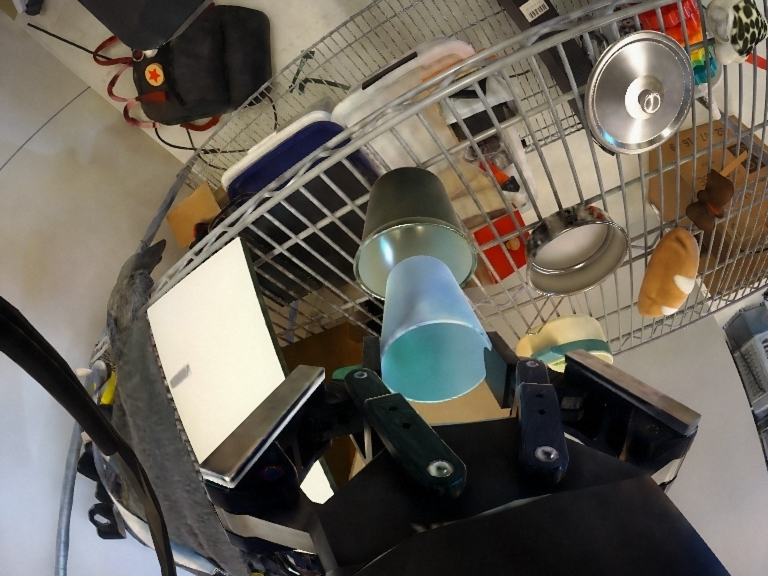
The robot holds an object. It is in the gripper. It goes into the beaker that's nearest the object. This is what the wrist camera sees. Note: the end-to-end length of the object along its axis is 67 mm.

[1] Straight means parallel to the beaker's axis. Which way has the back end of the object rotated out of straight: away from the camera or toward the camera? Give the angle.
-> Toward the camera, 20°
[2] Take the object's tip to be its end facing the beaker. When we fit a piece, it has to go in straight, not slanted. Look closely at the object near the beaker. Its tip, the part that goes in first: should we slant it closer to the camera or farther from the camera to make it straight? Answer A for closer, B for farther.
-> A
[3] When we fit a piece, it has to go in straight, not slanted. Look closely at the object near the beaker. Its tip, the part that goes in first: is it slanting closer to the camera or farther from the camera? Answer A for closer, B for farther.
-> B
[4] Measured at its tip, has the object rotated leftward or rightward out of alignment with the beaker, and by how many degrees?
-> Leftward, 3°
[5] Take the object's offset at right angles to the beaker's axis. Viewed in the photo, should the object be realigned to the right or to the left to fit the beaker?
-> Left
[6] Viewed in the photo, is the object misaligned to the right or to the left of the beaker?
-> Right
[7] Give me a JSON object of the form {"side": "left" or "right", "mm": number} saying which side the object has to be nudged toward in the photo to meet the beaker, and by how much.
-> {"side": "left", "mm": 1.5}
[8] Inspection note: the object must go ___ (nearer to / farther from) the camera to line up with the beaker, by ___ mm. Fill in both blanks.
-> Nearer to, 4.6 mm
